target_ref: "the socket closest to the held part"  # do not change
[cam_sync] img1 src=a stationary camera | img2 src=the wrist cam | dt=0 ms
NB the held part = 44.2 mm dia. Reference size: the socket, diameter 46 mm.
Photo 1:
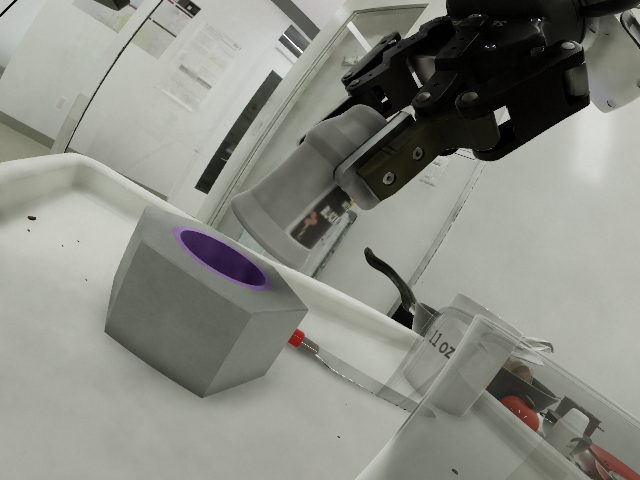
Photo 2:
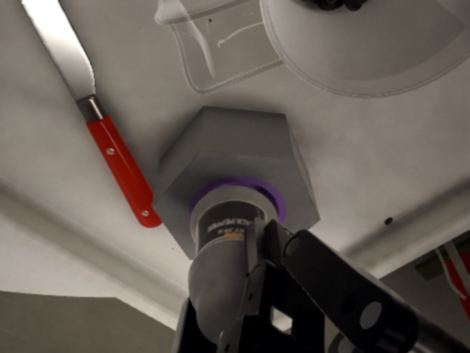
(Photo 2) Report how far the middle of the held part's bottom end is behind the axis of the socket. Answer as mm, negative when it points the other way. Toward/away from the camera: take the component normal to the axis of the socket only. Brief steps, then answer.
Photo 2: leading end at x=234, y=224, socket at x=237, y=214
Photo 1: leading end at x=265, y=234, socket at x=223, y=256
Let g be the gap along the axis, d the offset away from photo 2's camera, and s the offset to the right in photo 2
s ≈ -1.8 mm
In photo 2 it looks 4.9 mm out along the axis: 0.68 g + 0.73 d = 4.9
In photo 1 it looks 18.0 mm out along the axis: 0.96 g + 0.13 d - 0.24 s = 18.0
Solving: g = 19.9 mm, d = -11.8 mm
Answer: -11.8
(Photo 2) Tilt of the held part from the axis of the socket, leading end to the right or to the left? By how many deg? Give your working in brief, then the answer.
Leading end at x=234, y=224
50 mm back along its center line: x=234, y=287
If it were straight, that would be at x=237, y=308
The difference has a component of 1.9 px to the left
At about 2.43 px/mm, that's 1.9 / 2.43 = 0.8 mm
Its rear end leans asin(0.8 / 50) = 1° that way, so its leading end points to the right
Answer: 1° right
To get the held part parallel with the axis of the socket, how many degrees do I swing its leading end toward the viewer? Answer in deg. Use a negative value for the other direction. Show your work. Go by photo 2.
If it were straight, the held part would be seen about 44° from end-on
It's seen about 31° from end-on
Its rear end leans 44 - 31 = 13° toward the viewer, so its leading end points away from the viewer
Answer: 13
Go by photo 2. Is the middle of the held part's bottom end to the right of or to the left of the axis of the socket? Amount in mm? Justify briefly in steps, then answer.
Leading end at x=234, y=224, socket at x=237, y=214
Gap along the axis ≈ 19.8 mm
Pushed straight in, it lands at x=233, y=198
Its miss has a component of 3.3 px to the left
Scale that way ≈ 1.83 px/mm
Offset = 3.3 / 1.83 = 1.8 mm
Answer: 1.8 mm left
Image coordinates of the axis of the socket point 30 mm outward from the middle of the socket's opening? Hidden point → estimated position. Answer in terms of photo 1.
x=256, y=201
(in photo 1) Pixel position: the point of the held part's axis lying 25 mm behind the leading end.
x=305, y=195
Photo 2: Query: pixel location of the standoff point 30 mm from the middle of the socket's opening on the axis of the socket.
x=239, y=255
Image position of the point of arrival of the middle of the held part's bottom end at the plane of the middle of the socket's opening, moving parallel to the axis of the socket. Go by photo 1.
x=243, y=271
